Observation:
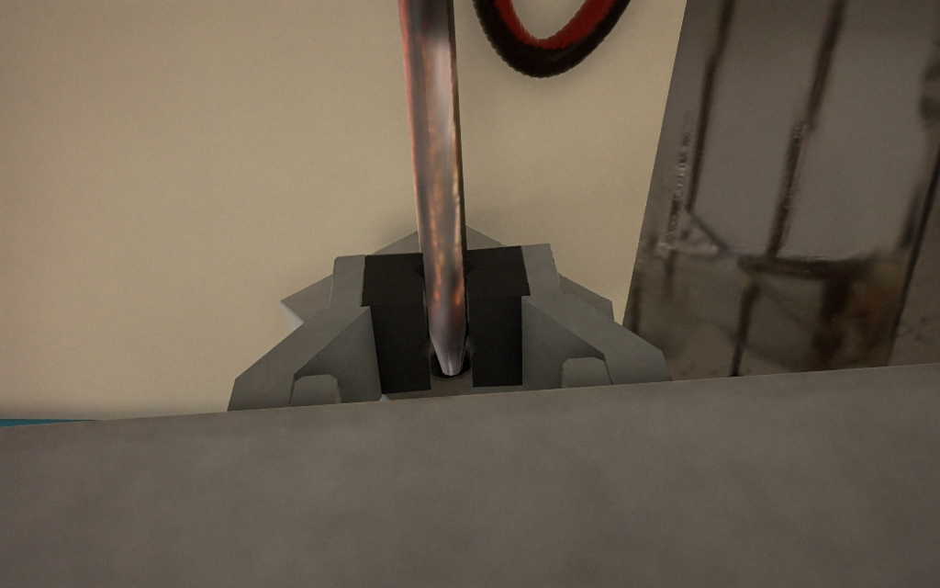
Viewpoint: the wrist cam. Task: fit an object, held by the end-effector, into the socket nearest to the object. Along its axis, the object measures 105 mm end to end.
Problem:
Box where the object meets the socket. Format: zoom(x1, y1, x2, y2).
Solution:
zoom(320, 200, 610, 490)
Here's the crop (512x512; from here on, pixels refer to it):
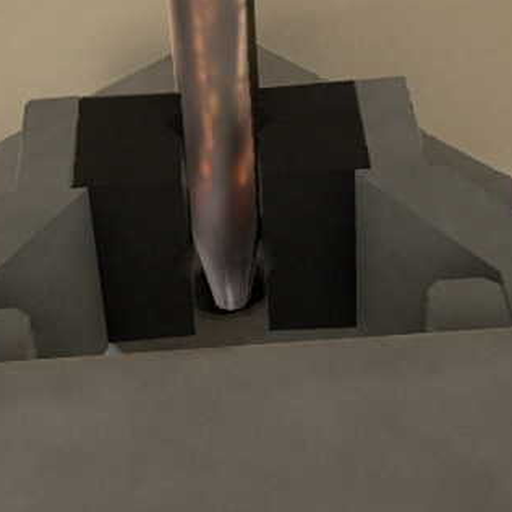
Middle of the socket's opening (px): (229, 287)
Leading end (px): (232, 300)
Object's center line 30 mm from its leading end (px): (211, 28)
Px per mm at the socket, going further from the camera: 5.5
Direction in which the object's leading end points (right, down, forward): [0.05, 0.88, 0.47]
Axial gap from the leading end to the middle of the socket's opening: 5 mm
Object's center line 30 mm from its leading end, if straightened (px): (163, 45)
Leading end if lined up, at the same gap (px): (218, 247)

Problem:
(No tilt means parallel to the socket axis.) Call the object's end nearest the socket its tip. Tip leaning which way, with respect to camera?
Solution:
Toward the camera.

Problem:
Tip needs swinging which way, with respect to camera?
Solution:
Away from the camera.

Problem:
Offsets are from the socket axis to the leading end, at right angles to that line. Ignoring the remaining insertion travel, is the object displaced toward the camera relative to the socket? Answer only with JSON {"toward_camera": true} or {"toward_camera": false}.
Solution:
{"toward_camera": true}

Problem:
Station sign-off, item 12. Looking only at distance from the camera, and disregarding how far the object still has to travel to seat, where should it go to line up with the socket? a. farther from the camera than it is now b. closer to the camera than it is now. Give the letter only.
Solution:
a
